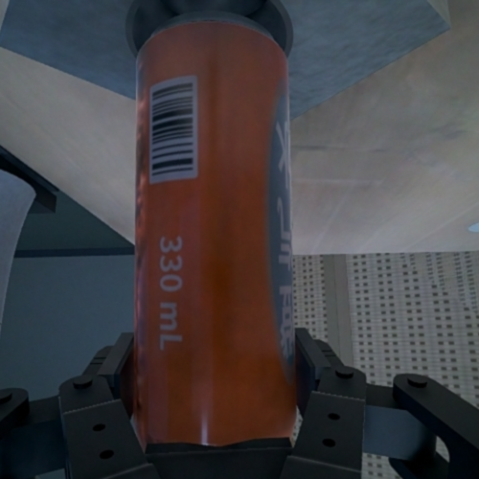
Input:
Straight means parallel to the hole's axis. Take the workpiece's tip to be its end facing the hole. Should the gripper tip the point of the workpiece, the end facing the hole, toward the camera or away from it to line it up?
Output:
Away from it

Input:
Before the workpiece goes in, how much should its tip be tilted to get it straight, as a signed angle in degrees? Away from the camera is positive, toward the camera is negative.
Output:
+9°

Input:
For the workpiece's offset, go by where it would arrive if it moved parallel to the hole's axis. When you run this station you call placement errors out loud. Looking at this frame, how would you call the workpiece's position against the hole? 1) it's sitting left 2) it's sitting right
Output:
2
